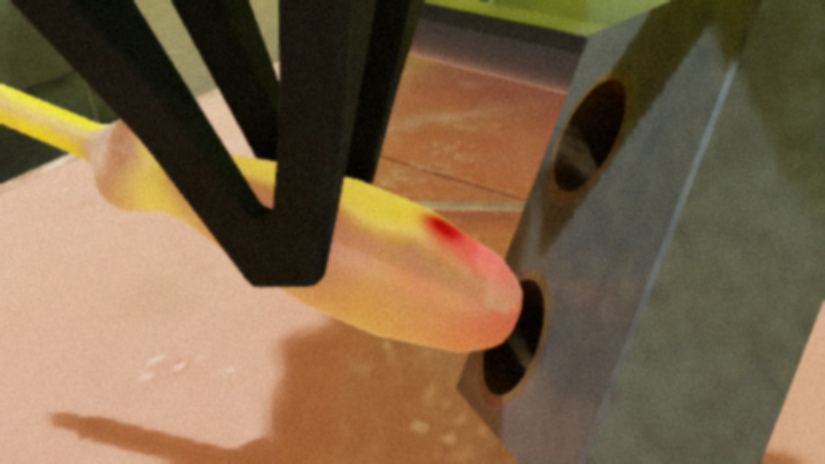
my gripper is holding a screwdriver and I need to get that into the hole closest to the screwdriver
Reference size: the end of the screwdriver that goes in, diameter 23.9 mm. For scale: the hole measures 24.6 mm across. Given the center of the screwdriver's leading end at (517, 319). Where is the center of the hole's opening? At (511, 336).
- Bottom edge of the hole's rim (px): (492, 394)
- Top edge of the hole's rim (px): (530, 279)
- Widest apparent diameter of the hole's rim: 121 px
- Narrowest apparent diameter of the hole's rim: 51 px
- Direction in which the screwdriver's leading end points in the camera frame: [0.92, 0.38, -0.06]
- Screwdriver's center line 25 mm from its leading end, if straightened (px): (404, 279)
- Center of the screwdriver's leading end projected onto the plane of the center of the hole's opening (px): (521, 321)
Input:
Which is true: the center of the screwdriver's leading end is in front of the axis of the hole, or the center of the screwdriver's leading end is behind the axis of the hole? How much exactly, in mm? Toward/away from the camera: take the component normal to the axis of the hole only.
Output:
2.4 mm in front
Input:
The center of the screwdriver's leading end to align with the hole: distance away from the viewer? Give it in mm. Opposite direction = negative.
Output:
2.4
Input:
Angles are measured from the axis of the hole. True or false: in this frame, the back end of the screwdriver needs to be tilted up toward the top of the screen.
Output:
False
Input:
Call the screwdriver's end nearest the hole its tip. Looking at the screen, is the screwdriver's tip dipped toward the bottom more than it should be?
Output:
Yes
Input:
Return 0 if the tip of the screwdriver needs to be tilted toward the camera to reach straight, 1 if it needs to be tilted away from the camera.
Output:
1
